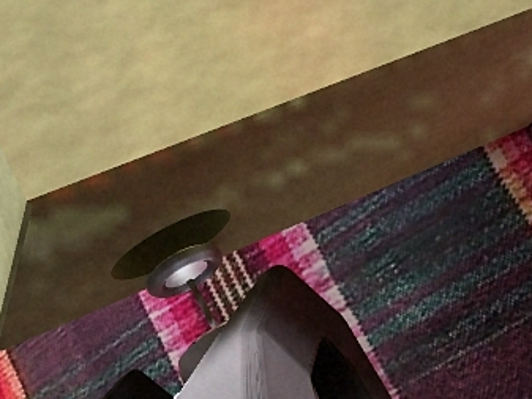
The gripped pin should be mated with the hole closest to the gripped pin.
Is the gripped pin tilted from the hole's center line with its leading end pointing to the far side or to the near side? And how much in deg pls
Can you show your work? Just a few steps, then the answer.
Leading end at [179, 261]
10 mm back along its center line: [210, 317]
If it were straight, that would be at [210, 319]
The difference has a component of 1.3 px to the near side
At about 1.36 px/mm, that's 1.3 / 1.36 = 1.0 mm
Its tail end leans asin(1.0 / 10) = 6° that way, so its leading end points to the far side
Answer: 6° to the far side
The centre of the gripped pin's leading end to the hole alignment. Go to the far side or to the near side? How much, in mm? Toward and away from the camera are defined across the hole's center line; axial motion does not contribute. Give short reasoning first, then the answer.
Leading end at [179, 261], hole at [171, 245]
Gap along the axis ≈ 0.7 mm
Pushed straight in, it lands at [177, 258]
Its miss has a component of 14.1 px to the far side
Scale that way ≈ 1.75 px/mm
Offset = 14.1 / 1.75 = 8.1 mm
Answer: 8.1 mm to the near side
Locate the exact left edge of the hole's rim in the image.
[111, 277]
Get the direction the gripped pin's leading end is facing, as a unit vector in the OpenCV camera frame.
[-0.46, -0.80, 0.39]
